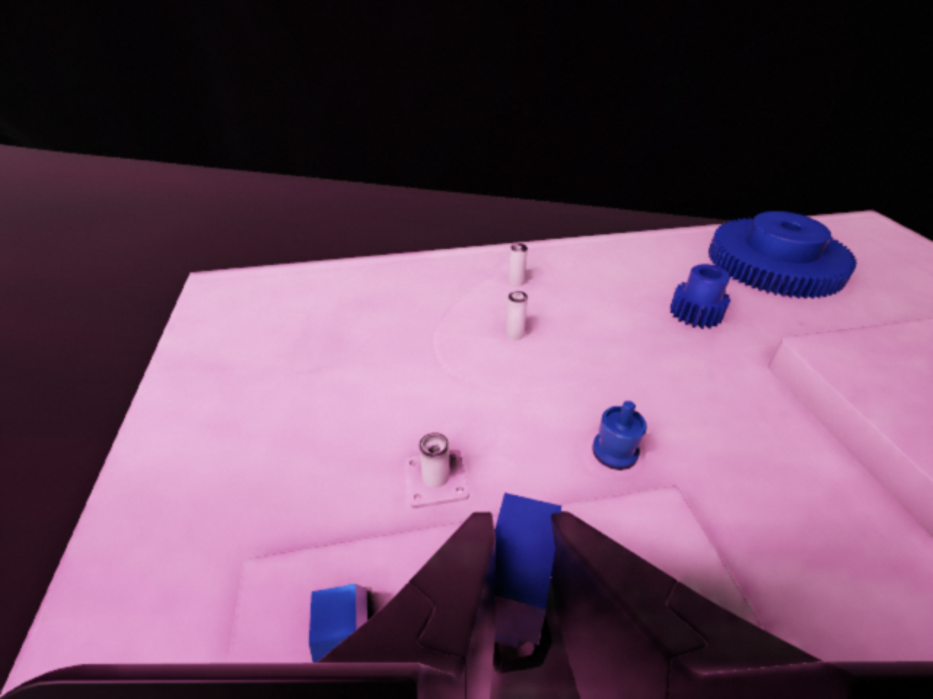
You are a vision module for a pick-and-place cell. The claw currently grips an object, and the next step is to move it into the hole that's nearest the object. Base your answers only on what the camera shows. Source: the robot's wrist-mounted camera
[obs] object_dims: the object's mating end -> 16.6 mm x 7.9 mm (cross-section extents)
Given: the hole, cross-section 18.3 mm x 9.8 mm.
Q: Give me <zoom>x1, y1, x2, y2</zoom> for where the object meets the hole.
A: <zoom>400, 479, 620, 699</zoom>
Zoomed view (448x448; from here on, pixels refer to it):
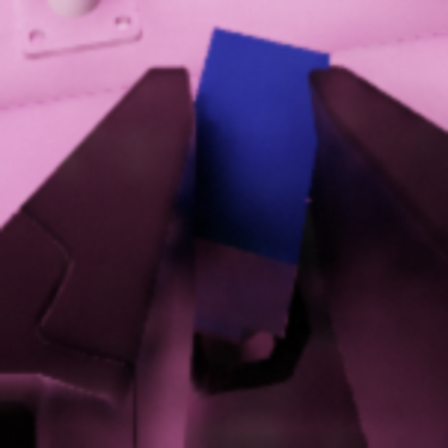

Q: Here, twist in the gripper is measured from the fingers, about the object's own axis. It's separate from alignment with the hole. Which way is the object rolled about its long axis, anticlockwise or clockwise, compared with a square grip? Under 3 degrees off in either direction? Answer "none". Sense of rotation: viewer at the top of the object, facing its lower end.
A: Clockwise

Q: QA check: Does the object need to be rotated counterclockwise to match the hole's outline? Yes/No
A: Yes

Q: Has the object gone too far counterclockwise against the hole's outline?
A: No

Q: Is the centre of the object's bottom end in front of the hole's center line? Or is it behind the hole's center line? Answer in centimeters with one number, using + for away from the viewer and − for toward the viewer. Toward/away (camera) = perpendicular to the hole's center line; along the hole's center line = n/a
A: 0.05

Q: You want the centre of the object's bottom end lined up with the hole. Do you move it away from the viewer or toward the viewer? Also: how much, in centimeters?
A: 0.05 cm toward
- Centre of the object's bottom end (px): [237, 260]
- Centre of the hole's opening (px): [231, 271]
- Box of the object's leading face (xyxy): [187, 180, 281, 342]
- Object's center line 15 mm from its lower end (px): [245, 194]
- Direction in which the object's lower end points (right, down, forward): [0.02, 0.77, 0.64]
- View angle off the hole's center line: 22.4 degrees
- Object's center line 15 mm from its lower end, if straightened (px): [247, 196]
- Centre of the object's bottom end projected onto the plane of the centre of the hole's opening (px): [236, 268]
